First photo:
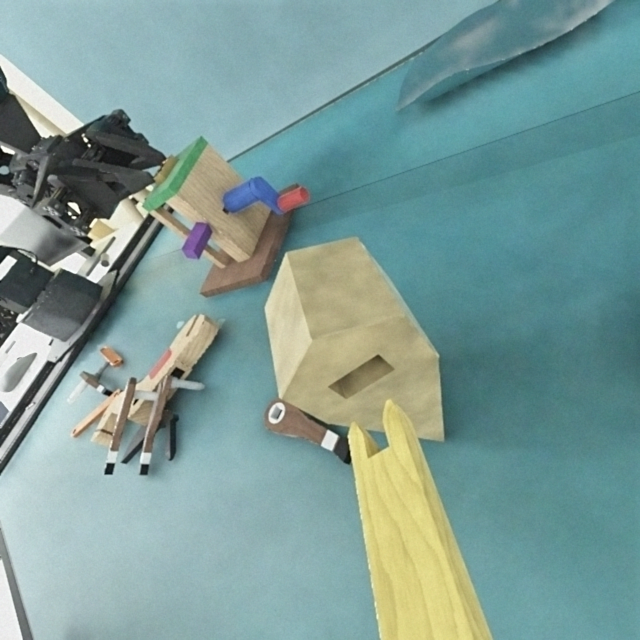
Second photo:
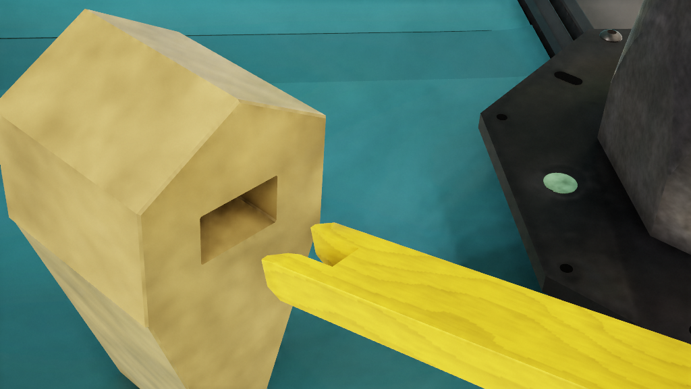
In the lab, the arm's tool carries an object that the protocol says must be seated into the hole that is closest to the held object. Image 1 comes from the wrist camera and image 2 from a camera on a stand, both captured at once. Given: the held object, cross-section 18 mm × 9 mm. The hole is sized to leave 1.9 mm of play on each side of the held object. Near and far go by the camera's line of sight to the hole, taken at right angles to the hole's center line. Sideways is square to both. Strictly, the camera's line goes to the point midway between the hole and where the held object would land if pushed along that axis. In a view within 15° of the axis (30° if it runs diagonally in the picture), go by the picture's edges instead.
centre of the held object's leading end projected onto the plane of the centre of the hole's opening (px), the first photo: (361, 378)
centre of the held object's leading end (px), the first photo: (376, 416)
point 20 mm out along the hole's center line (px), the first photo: (381, 427)
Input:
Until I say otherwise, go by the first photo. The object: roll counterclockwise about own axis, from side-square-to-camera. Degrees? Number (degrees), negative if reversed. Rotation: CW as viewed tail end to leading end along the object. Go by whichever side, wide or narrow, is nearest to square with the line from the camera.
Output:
+25.3
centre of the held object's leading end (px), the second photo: (291, 254)
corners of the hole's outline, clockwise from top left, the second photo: (199, 217), (277, 174), (276, 221), (201, 265)
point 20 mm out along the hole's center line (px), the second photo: (306, 264)
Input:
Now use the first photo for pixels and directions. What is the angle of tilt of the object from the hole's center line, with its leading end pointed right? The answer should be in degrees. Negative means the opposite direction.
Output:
+5.2
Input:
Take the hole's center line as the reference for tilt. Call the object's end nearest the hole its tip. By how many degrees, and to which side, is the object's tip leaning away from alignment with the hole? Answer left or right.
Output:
5.2 degrees, right
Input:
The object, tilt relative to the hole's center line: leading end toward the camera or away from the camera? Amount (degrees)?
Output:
away, 14.2°
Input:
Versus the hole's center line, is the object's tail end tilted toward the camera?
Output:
yes
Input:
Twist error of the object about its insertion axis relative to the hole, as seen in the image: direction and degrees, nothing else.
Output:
counterclockwise 2.0°
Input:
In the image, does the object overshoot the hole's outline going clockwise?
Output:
No.
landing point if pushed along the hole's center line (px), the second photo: (239, 219)
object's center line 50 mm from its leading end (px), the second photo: (487, 330)
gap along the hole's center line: 1.57 cm
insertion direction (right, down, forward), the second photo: [-0.73, -0.45, 0.52]
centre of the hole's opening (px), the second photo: (239, 219)
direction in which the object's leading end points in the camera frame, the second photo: [-0.72, -0.22, 0.66]
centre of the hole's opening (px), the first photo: (361, 377)
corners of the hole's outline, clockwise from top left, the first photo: (327, 386), (378, 353), (395, 369), (346, 399)
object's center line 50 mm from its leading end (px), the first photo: (426, 607)
